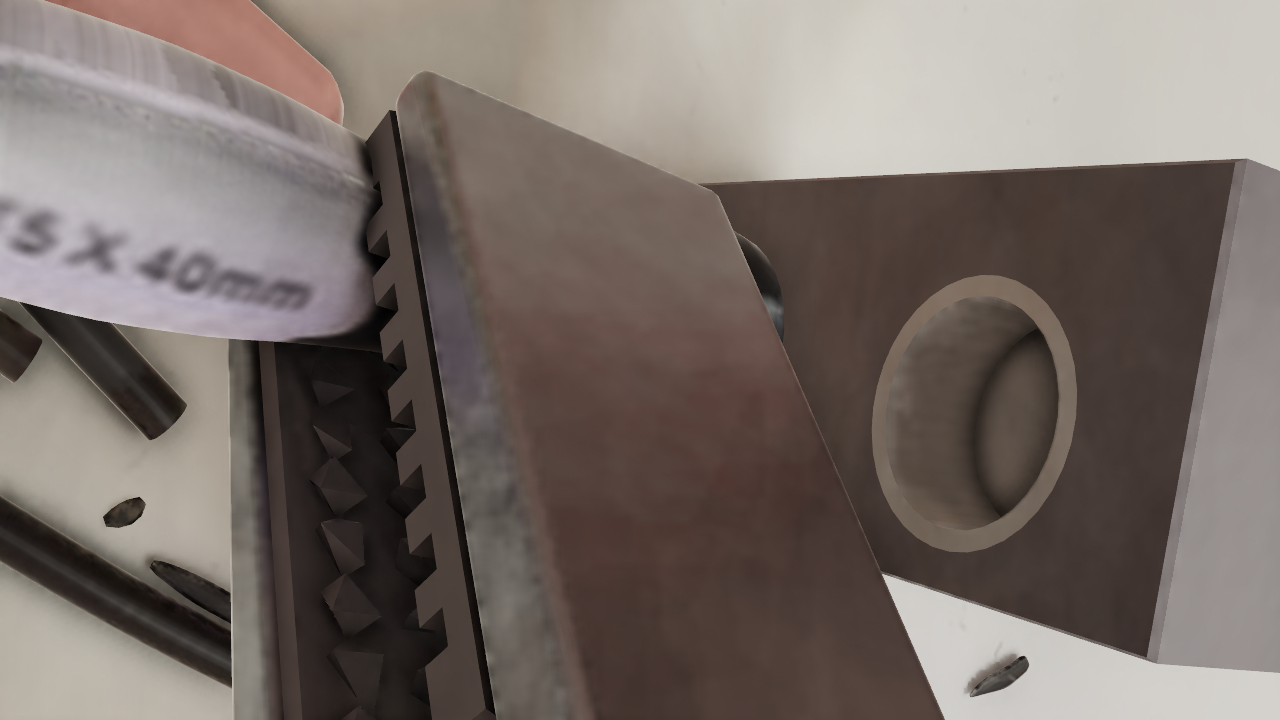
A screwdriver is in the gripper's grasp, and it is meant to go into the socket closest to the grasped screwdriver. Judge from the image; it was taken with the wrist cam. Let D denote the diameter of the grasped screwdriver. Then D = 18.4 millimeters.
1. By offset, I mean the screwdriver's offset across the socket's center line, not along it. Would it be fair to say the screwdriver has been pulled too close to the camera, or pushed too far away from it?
pushed
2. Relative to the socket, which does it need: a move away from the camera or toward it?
toward
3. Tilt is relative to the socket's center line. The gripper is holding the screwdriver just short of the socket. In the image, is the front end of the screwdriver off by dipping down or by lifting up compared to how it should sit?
down
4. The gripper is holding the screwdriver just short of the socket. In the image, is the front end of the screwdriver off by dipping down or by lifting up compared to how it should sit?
down
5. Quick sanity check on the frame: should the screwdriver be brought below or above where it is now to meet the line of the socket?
Below
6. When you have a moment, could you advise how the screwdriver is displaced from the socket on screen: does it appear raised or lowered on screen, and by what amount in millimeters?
Raised, 0.8 mm
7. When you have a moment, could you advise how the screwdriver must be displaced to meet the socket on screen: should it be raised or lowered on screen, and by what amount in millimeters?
Lowered, 0.8 mm
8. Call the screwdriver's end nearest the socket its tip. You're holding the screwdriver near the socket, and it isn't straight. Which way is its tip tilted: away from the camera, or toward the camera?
away
